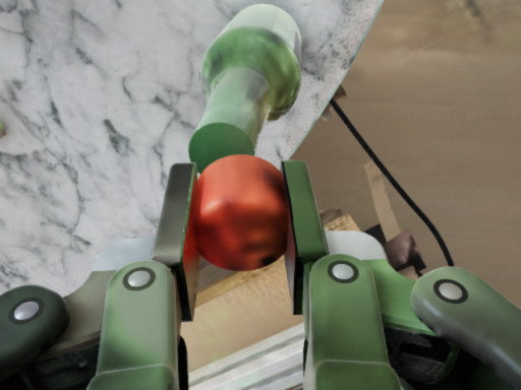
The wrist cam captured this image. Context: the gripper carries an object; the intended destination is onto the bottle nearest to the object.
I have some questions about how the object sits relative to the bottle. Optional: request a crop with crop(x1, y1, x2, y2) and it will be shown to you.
crop(150, 70, 350, 270)
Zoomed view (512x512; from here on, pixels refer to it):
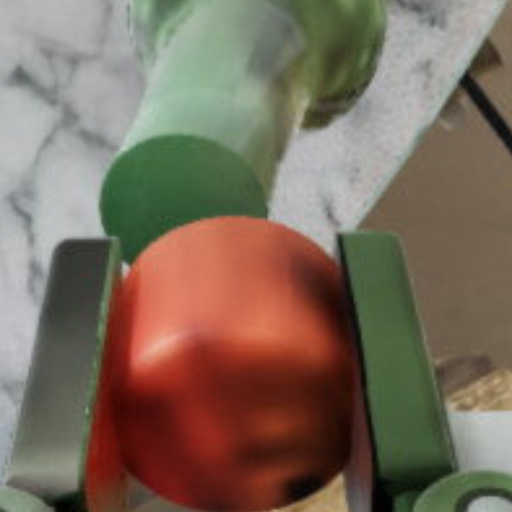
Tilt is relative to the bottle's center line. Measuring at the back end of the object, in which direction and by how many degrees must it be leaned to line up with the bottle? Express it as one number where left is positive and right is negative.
+10°
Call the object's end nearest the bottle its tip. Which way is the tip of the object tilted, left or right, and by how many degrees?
Left, 10 degrees
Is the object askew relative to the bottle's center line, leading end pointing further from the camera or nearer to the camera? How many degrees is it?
7° nearer
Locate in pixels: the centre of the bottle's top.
[182, 214]
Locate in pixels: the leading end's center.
[234, 312]
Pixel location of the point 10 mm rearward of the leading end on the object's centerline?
[236, 374]
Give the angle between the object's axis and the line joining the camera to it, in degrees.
38
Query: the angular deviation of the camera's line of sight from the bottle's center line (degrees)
26
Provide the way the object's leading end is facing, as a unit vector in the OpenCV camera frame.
[-0.05, -0.62, 0.78]
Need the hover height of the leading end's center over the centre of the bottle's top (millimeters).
23.4
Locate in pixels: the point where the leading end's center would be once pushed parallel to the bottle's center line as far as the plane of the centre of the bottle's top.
[256, 222]
